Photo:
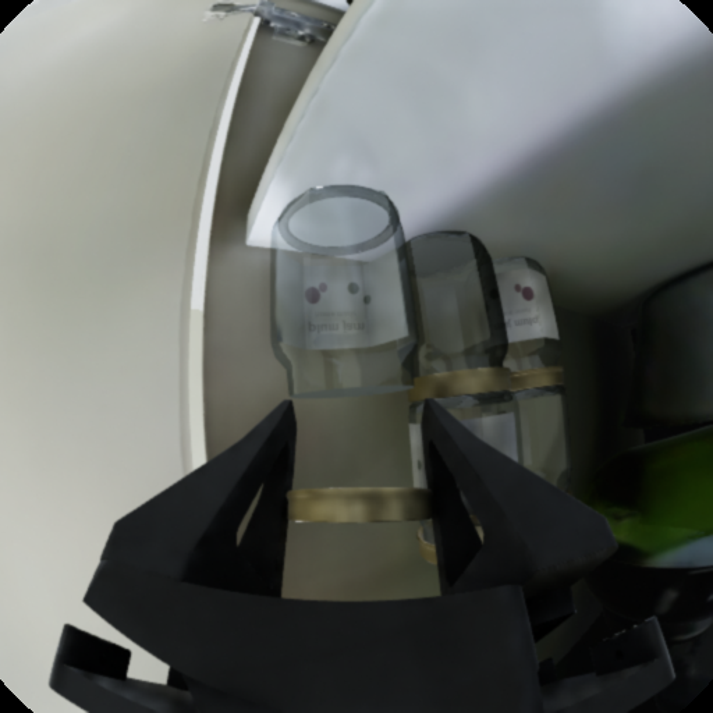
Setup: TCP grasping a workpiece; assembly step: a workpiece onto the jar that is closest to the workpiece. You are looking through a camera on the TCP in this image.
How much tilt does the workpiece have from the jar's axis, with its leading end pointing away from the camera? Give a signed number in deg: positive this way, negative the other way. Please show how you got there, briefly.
If it were straight, the workpiece would be seen about 104° from end-on
It's seen about 85° from end-on
Its tail end leans 104 - 85 = 19° nearer to the camera, so its leading end points further from the camera
Answer: 19
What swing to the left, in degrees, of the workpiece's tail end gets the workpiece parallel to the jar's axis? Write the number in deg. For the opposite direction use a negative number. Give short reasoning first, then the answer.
Leading end at (359, 494)
10 mm back along its center line: (359, 523)
If it were straight, that would be at (361, 522)
The difference has a component of 2.1 px to the left
At about 3.04 px/mm, that's 2.1 / 3.04 = 0.7 mm
Its tail end leans asin(0.7 / 10) = 4° that way, so its leading end points to the right
Answer: -4
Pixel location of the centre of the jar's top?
(351, 393)
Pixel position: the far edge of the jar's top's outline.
(352, 396)
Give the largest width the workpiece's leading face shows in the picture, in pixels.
146
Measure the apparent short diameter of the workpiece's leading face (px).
12
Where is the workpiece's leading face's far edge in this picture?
(358, 499)
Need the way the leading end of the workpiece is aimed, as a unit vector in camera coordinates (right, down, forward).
[-0.01, -0.88, 0.48]
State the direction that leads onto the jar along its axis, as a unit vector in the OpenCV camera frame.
[-0.08, -0.98, 0.18]
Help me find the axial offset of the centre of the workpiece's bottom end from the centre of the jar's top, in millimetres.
34.0
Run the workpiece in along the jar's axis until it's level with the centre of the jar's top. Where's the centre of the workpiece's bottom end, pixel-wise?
(351, 393)
